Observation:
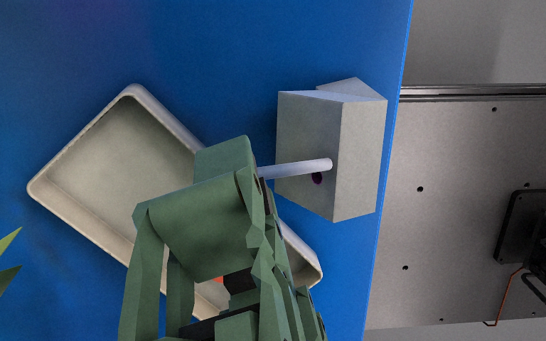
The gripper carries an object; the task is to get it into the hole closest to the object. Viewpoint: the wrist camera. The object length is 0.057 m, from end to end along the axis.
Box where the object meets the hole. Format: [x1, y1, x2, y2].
[280, 120, 390, 230]
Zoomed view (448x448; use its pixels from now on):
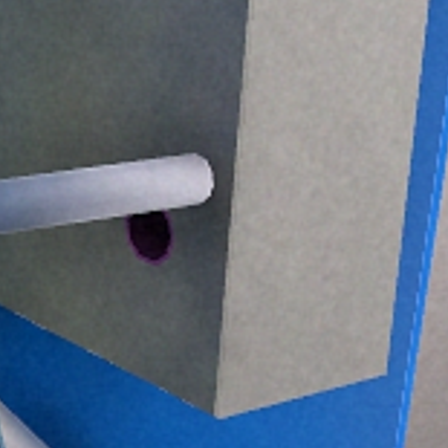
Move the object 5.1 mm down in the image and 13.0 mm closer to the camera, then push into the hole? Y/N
No. That move goes the wrong way. Swing the object's back end 12.0° closer to the camera, pivoting on its leading end. Shift the object 5.1 mm down in the image and 13.0 mm farther from the camera. Then slide it straight in.
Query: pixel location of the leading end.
(203, 177)
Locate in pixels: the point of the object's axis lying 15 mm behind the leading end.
(89, 192)
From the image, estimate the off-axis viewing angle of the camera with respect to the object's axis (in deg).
60.7
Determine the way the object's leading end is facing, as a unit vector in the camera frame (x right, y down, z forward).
[0.92, -0.12, 0.36]
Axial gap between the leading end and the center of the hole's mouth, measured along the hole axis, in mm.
1.0 mm
